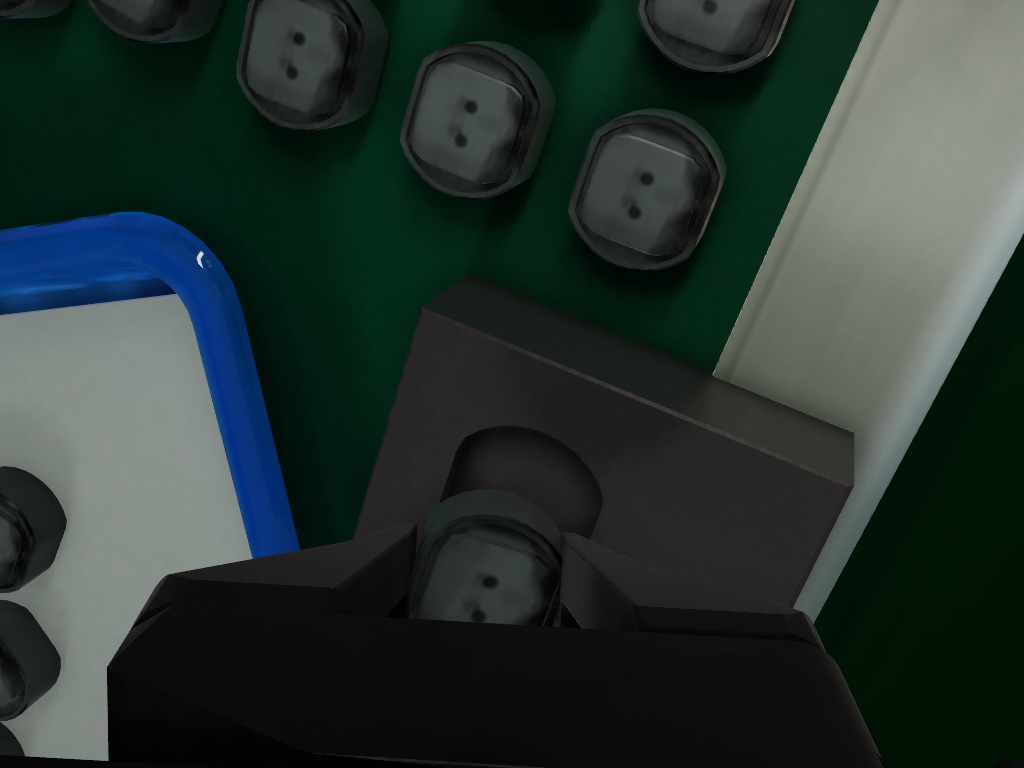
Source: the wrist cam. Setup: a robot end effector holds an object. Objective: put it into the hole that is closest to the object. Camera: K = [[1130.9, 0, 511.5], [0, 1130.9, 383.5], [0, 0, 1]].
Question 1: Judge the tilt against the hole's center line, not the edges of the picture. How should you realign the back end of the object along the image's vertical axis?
Tilt it down
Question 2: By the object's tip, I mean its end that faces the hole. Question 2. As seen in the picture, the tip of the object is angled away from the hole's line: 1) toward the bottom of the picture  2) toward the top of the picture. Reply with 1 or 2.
1
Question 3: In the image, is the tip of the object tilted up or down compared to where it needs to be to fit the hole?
down
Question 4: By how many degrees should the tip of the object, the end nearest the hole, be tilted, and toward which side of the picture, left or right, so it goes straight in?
15° to the right
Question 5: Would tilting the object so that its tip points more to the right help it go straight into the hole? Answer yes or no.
yes
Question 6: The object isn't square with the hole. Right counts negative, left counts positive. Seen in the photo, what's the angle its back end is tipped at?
-15°
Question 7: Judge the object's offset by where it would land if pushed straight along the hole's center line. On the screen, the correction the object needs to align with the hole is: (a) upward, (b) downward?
(a) upward
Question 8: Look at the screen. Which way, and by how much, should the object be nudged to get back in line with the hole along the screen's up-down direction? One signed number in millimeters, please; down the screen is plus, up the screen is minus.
-2.0 mm
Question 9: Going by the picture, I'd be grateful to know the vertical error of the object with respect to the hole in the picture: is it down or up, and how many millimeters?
Down, 2.0 mm
